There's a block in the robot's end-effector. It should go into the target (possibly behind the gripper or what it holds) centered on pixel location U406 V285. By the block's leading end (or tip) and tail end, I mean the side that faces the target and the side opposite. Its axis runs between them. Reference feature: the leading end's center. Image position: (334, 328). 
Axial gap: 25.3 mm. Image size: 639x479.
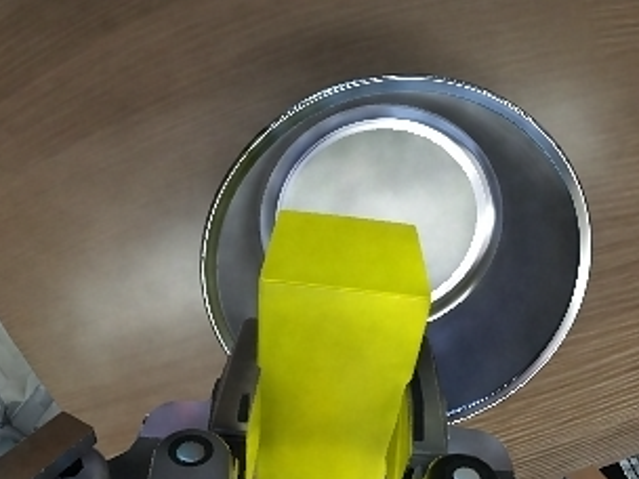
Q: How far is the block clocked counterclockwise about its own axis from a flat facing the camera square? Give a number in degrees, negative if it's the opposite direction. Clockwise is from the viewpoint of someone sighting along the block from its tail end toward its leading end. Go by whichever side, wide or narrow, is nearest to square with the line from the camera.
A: -3
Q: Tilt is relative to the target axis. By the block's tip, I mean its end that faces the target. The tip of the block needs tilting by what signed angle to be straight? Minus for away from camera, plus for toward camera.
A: -2°
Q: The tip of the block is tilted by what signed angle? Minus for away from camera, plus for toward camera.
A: +2°
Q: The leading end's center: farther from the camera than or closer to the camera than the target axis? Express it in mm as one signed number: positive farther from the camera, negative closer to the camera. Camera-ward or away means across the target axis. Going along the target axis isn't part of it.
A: -7.4
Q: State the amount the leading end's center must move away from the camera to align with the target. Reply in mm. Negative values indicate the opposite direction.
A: 7.4
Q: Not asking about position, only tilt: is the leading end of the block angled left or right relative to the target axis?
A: right
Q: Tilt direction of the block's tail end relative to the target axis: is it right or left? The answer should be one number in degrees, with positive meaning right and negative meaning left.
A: -6
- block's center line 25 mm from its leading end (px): (329, 399)
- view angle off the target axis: 30°
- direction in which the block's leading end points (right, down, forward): [0.07, -0.61, 0.79]
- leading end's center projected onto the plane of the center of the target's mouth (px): (329, 280)
